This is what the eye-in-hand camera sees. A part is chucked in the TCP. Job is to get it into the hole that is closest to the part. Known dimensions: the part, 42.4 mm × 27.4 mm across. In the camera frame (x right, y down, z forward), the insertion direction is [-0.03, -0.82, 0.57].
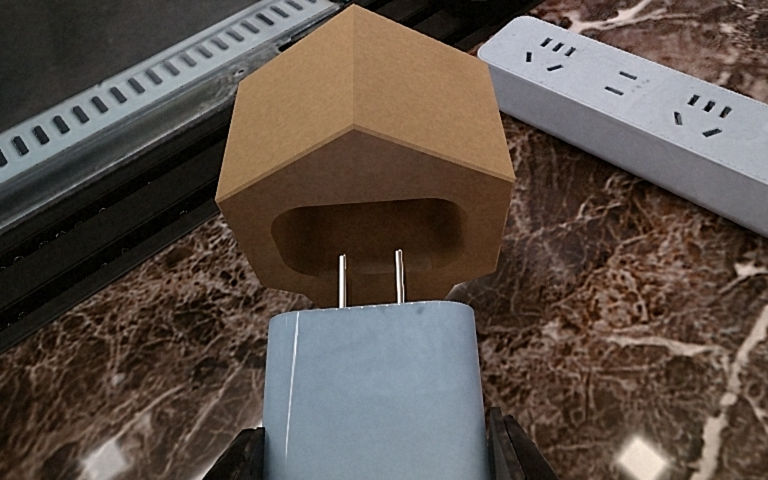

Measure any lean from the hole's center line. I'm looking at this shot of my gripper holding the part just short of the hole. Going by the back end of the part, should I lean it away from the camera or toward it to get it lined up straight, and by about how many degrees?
Toward the camera, 11°
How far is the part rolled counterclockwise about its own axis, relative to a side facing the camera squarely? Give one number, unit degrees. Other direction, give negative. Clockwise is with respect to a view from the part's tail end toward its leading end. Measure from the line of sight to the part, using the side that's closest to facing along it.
11
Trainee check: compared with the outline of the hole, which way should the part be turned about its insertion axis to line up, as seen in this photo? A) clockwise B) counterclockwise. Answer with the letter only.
A
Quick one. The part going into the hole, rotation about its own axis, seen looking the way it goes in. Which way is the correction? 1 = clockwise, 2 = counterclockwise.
1
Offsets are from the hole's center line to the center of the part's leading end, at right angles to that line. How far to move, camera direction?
1.6 mm toward the camera.
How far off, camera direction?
1.6 mm too far from the camera.
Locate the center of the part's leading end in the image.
[373, 254]
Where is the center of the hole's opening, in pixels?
[371, 241]
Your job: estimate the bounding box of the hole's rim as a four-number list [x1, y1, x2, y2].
[270, 198, 467, 276]
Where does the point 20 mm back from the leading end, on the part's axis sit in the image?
[374, 341]
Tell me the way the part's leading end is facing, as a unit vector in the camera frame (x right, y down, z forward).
[-0.03, -0.91, 0.41]
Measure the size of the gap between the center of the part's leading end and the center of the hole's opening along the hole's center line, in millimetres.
2.5
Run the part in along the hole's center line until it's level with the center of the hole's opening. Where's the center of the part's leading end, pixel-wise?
[372, 245]
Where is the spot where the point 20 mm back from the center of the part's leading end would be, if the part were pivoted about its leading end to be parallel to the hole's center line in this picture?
[374, 335]
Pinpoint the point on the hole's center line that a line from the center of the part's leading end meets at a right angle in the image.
[371, 250]
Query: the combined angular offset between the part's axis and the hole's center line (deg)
11
